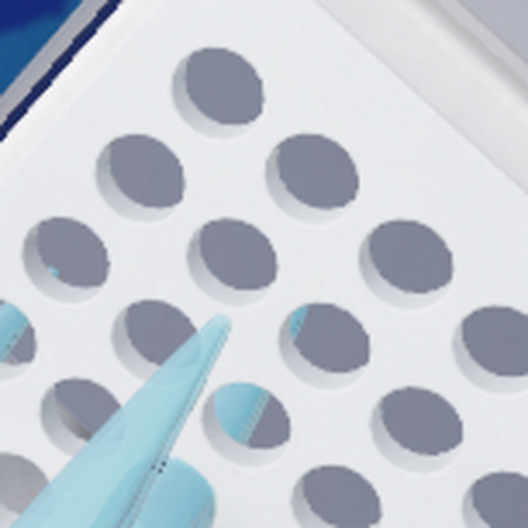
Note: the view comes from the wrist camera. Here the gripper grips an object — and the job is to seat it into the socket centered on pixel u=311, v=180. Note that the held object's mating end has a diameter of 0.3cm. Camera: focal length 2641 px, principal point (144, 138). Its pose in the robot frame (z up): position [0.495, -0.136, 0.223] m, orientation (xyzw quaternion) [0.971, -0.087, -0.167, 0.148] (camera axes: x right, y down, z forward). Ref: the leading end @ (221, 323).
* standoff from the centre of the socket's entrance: 38 mm
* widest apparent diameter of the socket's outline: 96 px
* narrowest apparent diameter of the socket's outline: 86 px
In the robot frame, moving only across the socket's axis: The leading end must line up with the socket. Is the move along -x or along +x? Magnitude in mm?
-x, 4 mm
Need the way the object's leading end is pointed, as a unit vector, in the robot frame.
[0.04, 0.04, -1.00]
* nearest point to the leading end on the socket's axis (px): (181, 359)
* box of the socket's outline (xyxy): [265, 134, 358, 225]
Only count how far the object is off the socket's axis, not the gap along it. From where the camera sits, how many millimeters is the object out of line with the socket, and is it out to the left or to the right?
3 mm, to the right
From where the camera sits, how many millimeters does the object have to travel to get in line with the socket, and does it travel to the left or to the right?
3 mm, to the left
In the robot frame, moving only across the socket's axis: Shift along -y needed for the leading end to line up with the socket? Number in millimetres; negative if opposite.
2
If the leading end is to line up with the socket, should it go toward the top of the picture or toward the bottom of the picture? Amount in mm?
down, 3 mm
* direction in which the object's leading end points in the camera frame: [0.33, -0.36, 0.88]
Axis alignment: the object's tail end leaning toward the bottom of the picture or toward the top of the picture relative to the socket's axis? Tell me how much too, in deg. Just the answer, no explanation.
down, 3°
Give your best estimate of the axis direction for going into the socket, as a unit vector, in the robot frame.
[0.00, 0.00, -1.00]
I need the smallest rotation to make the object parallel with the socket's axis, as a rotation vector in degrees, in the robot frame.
[-2, 2, 0]
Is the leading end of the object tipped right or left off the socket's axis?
right
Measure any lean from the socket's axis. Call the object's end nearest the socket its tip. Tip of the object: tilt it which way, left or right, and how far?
2° to the left
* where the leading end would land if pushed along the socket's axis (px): (347, 148)
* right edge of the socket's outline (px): (358, 185)
